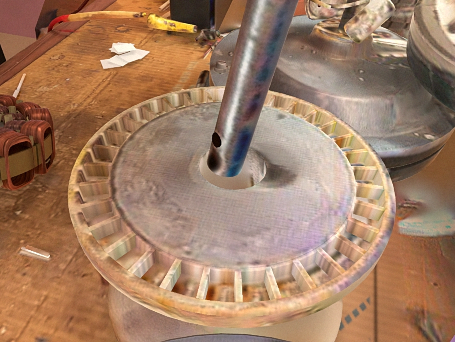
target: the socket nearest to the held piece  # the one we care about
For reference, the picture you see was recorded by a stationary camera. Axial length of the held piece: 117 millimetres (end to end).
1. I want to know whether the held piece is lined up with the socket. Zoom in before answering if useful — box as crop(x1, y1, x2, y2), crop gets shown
crop(70, 30, 320, 280)
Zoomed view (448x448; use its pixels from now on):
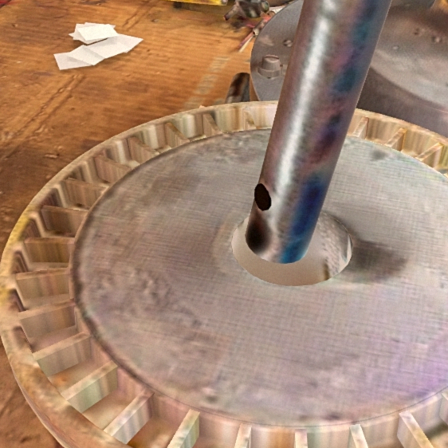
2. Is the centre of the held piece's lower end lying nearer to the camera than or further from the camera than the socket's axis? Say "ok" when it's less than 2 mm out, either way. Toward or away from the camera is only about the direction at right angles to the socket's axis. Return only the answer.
nearer
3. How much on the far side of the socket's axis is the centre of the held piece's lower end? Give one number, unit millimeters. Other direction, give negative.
-4.6
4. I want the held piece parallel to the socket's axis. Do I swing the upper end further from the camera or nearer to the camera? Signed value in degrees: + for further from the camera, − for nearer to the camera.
0
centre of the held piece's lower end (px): [276, 242]
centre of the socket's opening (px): [292, 243]
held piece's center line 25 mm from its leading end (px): [304, 147]
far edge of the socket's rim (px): [293, 205]
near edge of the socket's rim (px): [290, 286]
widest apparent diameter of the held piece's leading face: 65 px
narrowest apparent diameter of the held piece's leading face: 42 px
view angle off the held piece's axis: 50 deg
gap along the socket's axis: 4.2 mm
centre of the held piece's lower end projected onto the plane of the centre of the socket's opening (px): [275, 256]
